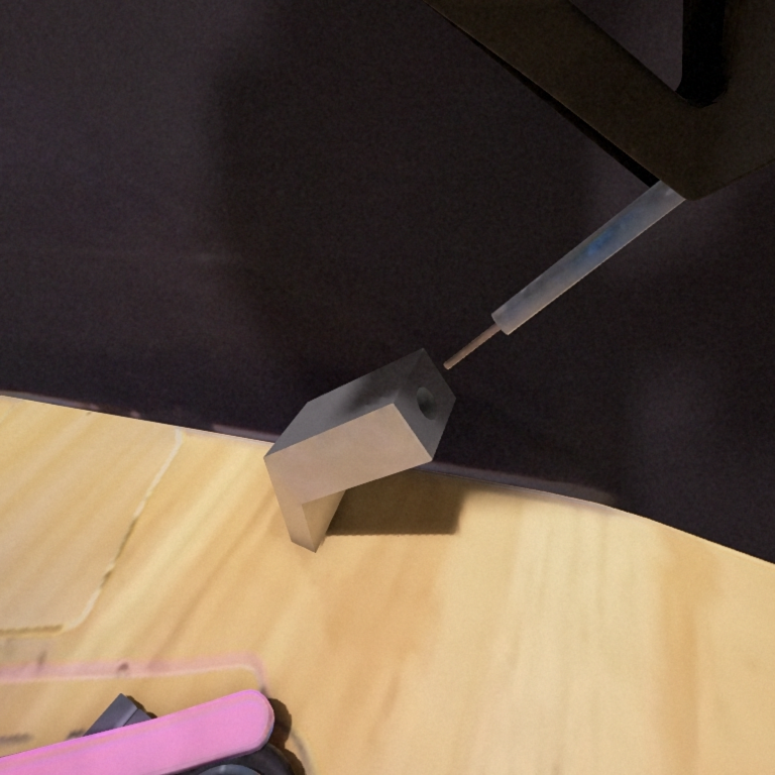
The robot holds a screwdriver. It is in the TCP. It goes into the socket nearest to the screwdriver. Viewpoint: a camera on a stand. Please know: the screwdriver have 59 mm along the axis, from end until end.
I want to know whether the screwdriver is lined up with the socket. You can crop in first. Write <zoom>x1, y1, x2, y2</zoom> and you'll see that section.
<zoom>330, 210, 610, 490</zoom>
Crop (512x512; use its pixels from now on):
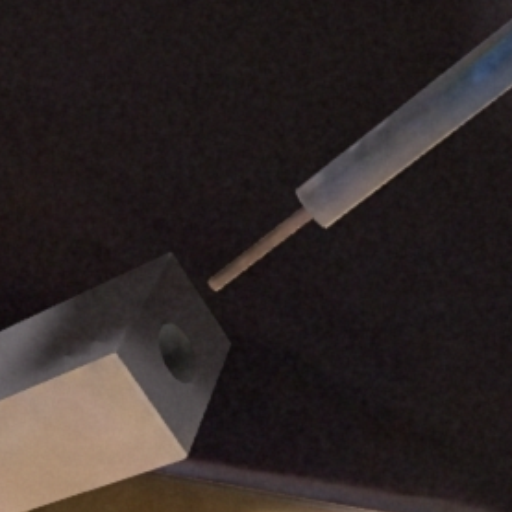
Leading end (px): [212, 285]
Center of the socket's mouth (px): [177, 353]
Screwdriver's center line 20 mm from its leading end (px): [352, 177]
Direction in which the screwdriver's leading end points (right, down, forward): [-0.72, 0.57, 0.40]
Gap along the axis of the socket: 9.7 mm
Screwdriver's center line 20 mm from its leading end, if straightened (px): [370, 216]
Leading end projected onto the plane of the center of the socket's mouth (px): [145, 314]
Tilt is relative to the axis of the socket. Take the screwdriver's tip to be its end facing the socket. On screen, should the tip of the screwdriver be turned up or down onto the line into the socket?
up
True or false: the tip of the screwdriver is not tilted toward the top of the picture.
True
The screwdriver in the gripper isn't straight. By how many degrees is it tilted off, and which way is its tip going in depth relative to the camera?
7°, tip toward the camera
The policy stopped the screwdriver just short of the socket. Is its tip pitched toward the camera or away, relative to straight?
Its tip is pitched toward the camera.
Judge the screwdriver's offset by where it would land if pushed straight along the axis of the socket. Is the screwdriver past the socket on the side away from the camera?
No
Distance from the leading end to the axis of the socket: 7.0 mm
